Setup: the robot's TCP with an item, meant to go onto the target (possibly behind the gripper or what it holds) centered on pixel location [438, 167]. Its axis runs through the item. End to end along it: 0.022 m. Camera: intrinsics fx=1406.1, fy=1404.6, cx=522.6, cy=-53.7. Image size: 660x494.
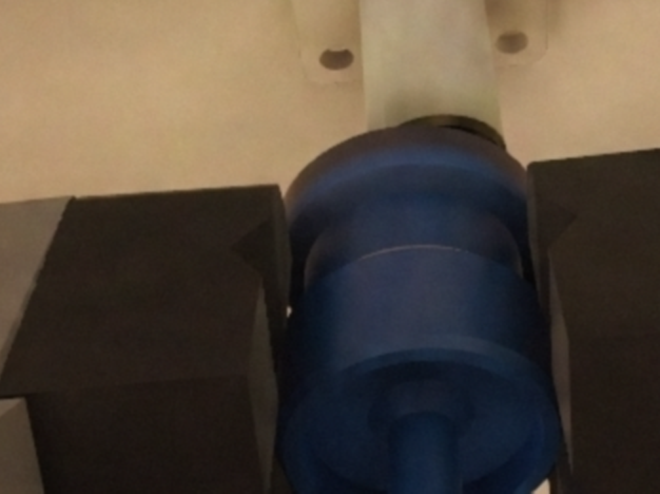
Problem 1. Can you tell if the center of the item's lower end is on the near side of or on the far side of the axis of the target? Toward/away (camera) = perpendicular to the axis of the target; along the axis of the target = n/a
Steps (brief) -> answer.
Leading end at [411, 224], target at [438, 167]
Gap along the axis ≈ 6.7 mm
Pushed straight on, it lands at [403, 128]
Its miss has a component of 42.1 px to the near side
Scale that way ≈ 10.6 px/mm
Offset = 42.1 / 10.6 = 4.0 mm
Answer: Near side
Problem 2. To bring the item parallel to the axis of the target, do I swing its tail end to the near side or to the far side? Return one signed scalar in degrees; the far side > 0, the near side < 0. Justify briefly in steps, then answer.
Leading end at [411, 224]
10 mm back along its center line: [418, 365]
If it were straight, that would be at [424, 391]
The difference has a component of 22.7 px to the near side
At about 10.47 px/mm, that's 22.7 / 10.47 = 2.2 mm
Its tail end leans asin(2.2 / 10) = 13° that way, so its leading end points to the far side
Answer: +13
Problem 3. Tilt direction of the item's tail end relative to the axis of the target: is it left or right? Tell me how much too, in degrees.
1° left
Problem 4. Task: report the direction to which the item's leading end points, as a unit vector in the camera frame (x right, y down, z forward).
[-0.10, -0.51, 0.85]
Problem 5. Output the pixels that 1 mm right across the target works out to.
16.7
